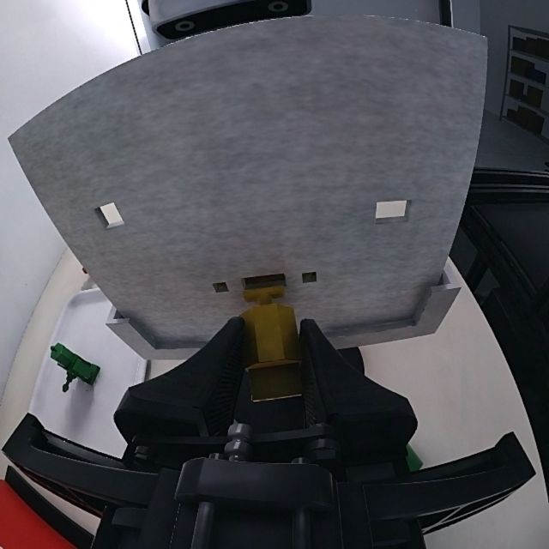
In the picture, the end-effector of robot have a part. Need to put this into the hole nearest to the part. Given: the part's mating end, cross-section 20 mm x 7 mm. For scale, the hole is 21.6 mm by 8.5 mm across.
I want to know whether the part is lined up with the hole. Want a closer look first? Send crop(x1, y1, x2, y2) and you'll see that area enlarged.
crop(180, 250, 360, 430)
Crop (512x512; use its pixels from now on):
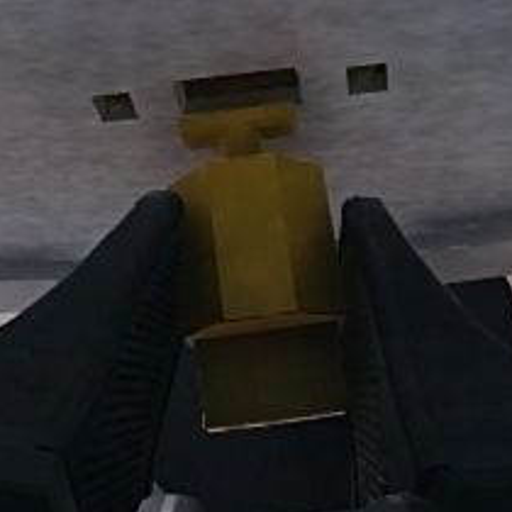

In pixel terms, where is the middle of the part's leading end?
(237, 114)

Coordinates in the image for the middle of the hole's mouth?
(238, 94)

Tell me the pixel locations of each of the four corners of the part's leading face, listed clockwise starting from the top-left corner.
(177, 113), (293, 96), (295, 115), (183, 131)

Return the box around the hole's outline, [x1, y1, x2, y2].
[173, 69, 301, 116]

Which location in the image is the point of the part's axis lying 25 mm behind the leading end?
(255, 251)

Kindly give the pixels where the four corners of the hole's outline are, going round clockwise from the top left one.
(173, 83), (295, 69), (301, 103), (185, 116)

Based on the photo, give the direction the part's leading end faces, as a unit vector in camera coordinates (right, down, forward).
[-0.13, -0.85, 0.51]

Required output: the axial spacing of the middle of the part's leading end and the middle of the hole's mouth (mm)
5 mm

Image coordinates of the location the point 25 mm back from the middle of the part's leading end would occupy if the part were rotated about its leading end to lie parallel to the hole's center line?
(235, 236)

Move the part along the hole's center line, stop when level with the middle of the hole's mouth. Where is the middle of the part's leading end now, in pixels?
(238, 94)

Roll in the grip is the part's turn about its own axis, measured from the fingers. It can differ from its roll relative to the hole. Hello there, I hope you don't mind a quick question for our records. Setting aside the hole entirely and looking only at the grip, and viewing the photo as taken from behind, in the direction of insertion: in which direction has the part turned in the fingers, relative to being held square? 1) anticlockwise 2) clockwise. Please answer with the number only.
1

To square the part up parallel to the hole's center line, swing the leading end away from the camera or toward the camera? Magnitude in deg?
away, 13 degrees

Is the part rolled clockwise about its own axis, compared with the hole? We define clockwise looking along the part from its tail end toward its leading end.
yes

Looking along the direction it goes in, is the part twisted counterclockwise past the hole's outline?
No.

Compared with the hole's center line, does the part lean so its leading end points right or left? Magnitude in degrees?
left, 8 degrees
